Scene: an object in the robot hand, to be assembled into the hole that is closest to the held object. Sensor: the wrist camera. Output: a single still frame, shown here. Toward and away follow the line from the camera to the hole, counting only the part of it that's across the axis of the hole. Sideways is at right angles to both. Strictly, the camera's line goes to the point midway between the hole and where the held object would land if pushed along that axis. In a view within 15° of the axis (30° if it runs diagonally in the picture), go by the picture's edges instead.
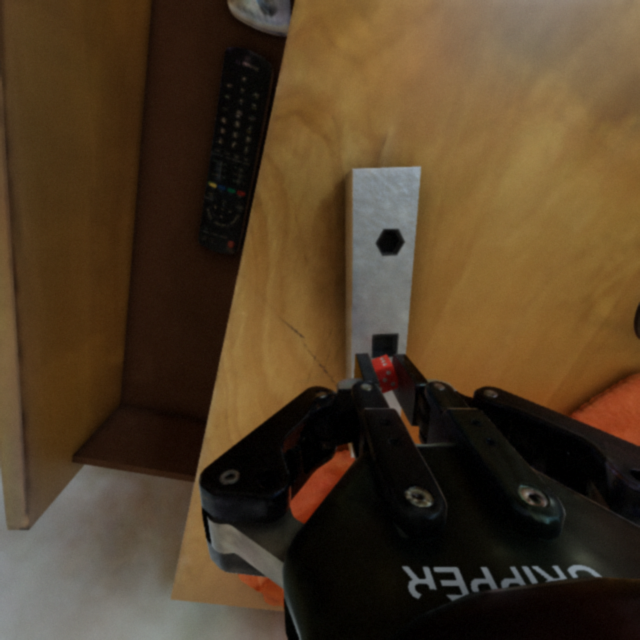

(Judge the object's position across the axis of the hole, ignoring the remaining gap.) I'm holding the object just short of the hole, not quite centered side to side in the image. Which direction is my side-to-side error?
Leftward.
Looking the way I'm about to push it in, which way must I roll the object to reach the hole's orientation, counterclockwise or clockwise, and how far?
Clockwise, 20.7°.
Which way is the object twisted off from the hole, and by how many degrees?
Counterclockwise, 20.7°
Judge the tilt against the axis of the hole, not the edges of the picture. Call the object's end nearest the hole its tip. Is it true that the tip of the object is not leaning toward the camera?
Yes
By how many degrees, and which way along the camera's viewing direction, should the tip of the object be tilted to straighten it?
5.2° toward the camera
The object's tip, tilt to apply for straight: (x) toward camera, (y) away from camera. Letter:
x
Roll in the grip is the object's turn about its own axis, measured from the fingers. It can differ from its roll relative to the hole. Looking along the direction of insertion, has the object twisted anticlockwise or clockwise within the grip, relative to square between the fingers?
anticlockwise
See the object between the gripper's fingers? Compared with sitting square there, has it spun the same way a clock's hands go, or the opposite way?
It has spun the opposite way to a clock's hands, by 22.8°.
